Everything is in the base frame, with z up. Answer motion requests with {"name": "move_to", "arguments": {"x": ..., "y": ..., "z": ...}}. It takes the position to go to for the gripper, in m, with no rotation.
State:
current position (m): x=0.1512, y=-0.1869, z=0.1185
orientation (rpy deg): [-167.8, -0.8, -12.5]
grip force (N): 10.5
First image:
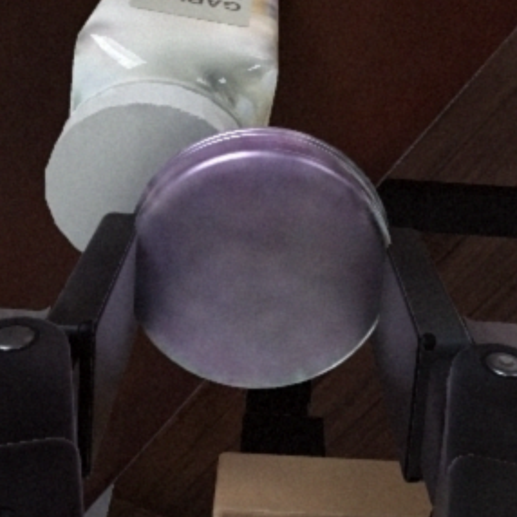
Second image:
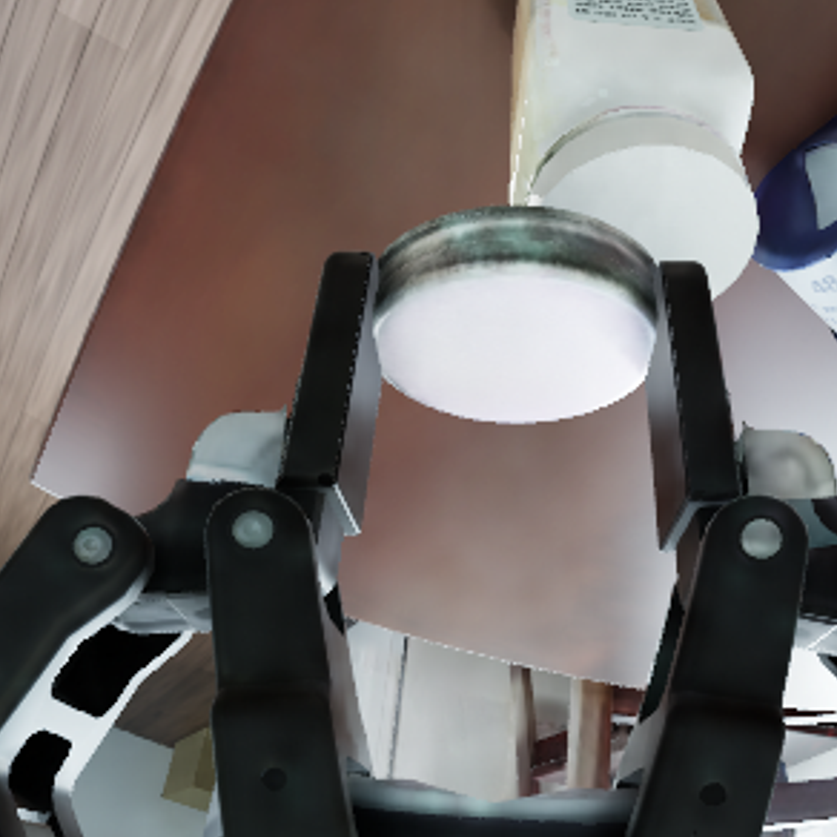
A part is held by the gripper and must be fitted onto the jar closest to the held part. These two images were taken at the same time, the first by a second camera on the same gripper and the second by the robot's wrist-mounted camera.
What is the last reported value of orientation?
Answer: [-167.8, -0.8, -12.5]
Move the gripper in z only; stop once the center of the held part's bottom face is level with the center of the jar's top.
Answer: {"name": "move_to", "arguments": {"x": 0.1512, "y": -0.1869, "z": 0.1050}}
